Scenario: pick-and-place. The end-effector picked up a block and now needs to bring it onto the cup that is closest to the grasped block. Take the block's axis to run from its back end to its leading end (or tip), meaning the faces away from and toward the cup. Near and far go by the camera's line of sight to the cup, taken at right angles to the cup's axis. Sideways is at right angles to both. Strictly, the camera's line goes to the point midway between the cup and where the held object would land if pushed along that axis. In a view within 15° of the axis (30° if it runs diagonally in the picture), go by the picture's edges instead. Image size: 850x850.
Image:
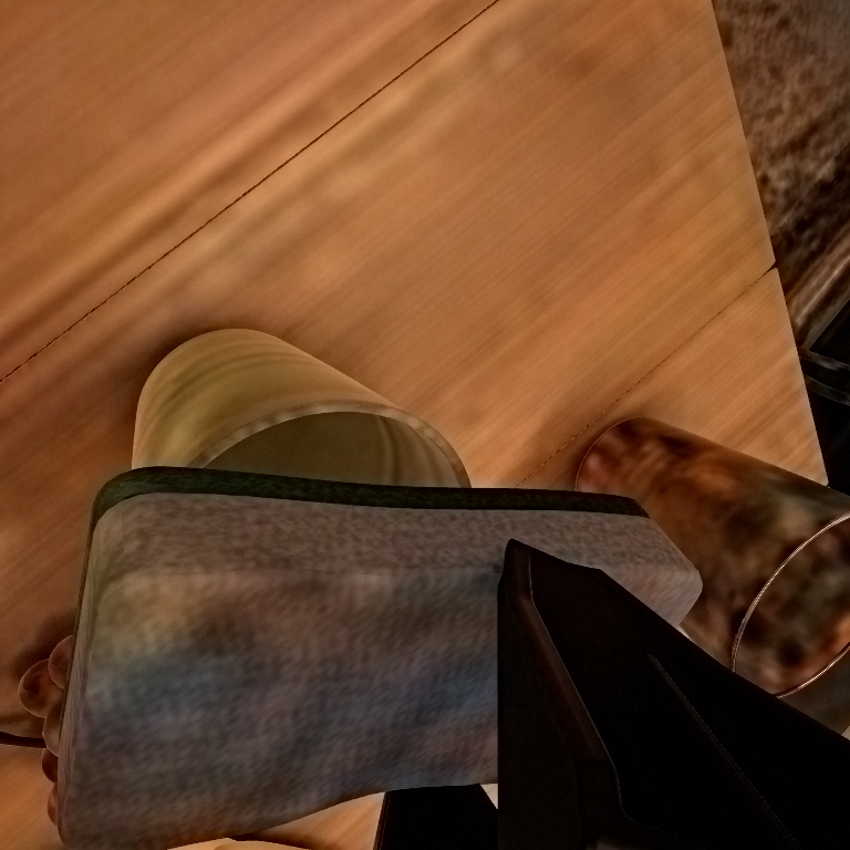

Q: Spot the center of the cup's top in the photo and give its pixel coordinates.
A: (319, 568)
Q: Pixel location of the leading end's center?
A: (374, 608)
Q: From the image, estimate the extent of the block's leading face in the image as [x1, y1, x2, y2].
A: [56, 457, 651, 745]
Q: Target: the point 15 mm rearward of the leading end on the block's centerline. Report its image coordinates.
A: (396, 666)
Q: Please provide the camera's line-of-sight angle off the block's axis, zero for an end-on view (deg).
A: 52°
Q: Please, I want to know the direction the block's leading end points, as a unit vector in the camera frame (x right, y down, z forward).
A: [-0.35, -0.56, 0.75]
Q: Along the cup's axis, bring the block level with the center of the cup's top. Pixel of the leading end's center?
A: (356, 580)
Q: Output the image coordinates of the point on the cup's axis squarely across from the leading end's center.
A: (336, 596)
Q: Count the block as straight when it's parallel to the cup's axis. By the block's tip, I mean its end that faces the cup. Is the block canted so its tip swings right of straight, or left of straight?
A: Right
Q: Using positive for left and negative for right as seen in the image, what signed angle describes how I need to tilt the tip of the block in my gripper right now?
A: 8°
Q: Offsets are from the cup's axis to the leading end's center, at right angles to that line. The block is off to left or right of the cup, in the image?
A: Right
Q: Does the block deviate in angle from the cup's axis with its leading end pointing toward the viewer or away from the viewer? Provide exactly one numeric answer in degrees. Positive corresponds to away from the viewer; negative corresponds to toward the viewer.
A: -6
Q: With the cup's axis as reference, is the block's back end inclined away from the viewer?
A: yes
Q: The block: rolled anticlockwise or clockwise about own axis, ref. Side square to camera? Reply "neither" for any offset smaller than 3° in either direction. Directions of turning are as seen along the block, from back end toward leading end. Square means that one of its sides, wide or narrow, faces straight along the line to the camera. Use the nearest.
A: clockwise
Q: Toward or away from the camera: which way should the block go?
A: Toward the camera
